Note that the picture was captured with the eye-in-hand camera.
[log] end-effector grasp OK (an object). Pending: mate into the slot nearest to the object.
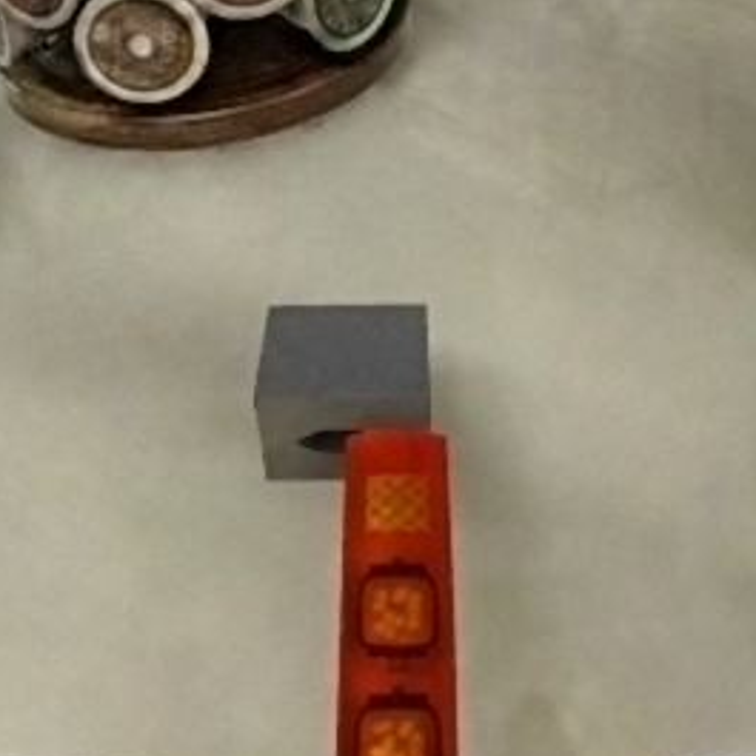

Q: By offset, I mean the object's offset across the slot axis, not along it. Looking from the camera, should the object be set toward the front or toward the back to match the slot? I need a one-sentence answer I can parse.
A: It should be set toward the back.
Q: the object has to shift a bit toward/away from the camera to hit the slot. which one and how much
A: away, 9.6 mm
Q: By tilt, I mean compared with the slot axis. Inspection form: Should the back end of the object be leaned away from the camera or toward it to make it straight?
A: The back end should be leaned 10.4° toward the camera.
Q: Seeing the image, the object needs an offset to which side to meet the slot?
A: The left
